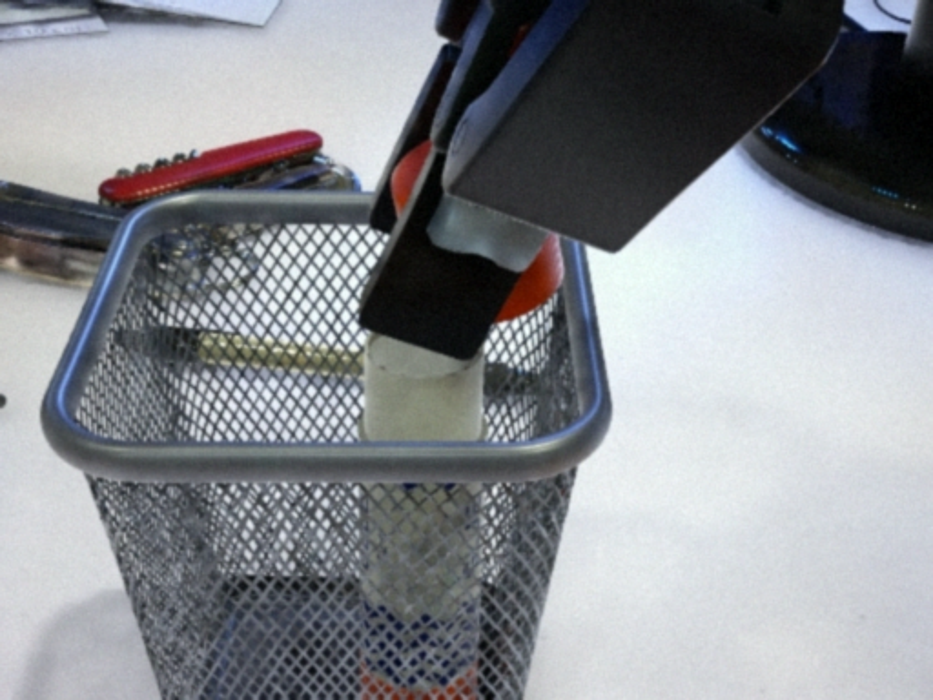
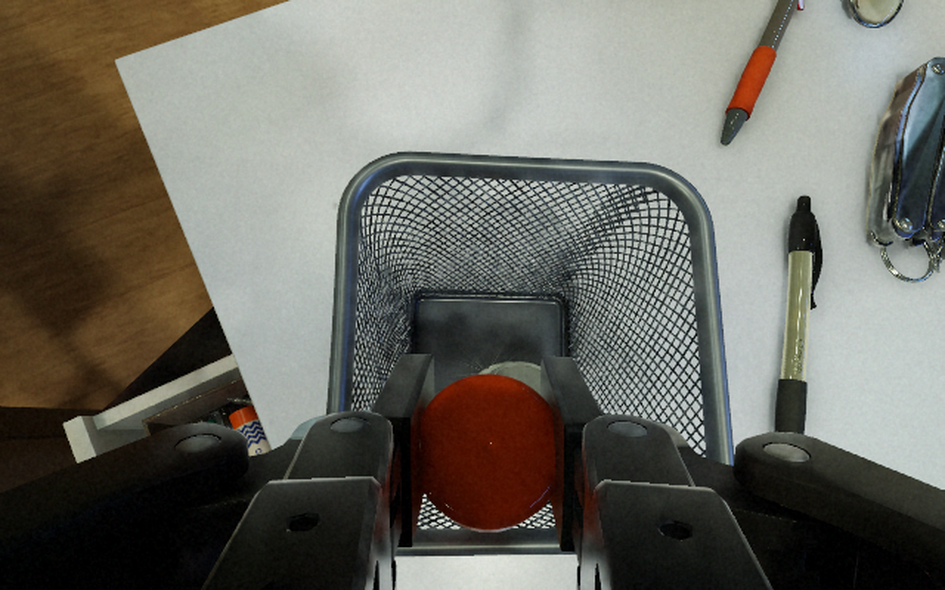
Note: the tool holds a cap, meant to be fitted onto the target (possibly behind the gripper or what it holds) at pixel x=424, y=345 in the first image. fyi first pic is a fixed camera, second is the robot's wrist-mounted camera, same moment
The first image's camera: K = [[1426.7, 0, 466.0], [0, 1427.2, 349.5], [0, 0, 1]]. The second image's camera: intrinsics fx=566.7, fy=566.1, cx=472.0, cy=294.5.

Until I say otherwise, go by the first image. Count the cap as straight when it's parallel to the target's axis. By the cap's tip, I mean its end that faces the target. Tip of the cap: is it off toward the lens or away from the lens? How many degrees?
Away from the lens, 5.8°
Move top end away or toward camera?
away
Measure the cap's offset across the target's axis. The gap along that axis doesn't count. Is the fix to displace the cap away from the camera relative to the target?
Yes
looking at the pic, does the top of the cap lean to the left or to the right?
left
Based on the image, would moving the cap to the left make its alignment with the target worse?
No
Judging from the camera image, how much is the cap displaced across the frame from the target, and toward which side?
12 mm toward the right
